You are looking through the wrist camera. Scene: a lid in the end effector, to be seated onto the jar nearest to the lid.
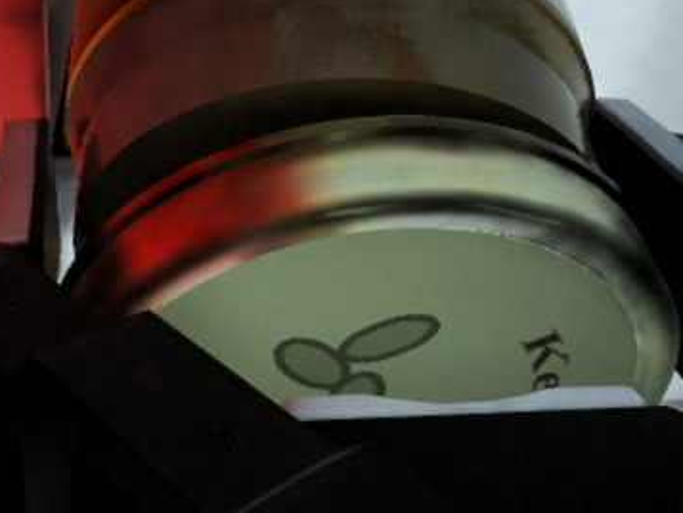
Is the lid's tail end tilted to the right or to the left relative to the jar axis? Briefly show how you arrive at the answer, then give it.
Leading end at (343, 331)
10 mm back along its center line: (360, 400)
If it were straight, that would be at (351, 405)
The difference has a component of 10.1 px to the right
At about 8.52 px/mm, that's 10.1 / 8.52 = 1.2 mm
Its tail end leans asin(1.2 / 10) = 7° that way, so its leading end points to the left
Final answer: Right

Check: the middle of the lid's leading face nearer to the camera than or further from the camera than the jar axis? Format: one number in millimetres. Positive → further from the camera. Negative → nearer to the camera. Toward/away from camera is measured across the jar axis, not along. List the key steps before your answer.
Leading end at (343, 331), jar at (331, 254)
Gap along the axis ≈ 8.5 mm
Pushed straight on, it lands at (337, 274)
Its miss has a component of 20.5 px further from the camera
Scale that way ≈ 4.28 px/mm
Offset = 20.5 / 4.28 = 4.8 mm
Final answer: 4.8

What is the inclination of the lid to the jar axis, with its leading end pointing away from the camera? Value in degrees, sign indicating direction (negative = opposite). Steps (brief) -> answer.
If it were straight, the lid would be seen about 60° from end-on
It's seen about 55° from end-on
Its tail end leans 60 - 55 = 5° nearer to the camera, so its leading end points further from the camera
Final answer: 5
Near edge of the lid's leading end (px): (317, 121)
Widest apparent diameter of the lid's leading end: 609 px
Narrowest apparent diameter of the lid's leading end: 362 px
